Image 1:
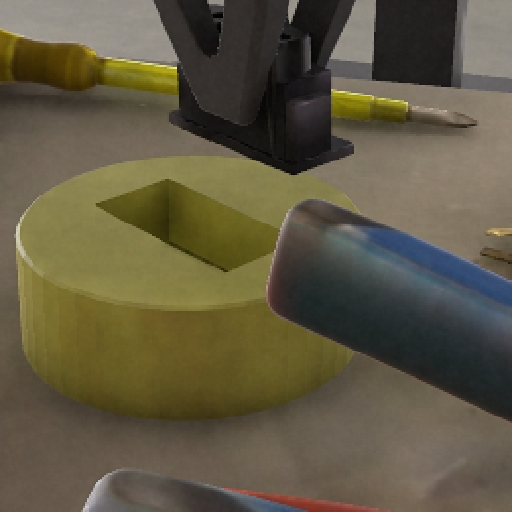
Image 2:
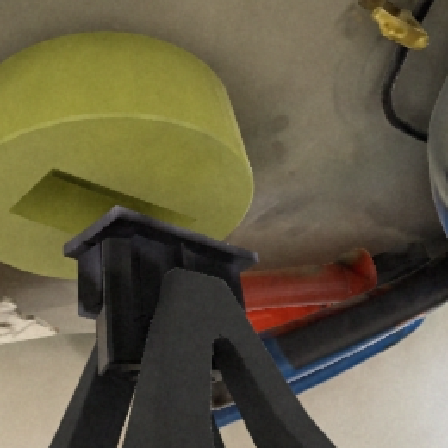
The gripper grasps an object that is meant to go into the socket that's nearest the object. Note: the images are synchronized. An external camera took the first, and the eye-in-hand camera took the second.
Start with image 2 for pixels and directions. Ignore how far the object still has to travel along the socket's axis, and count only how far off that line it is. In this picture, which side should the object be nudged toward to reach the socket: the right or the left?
It should be nudged toward the left.

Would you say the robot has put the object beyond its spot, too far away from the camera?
No

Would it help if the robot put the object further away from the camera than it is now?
Yes

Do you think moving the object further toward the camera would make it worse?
Yes
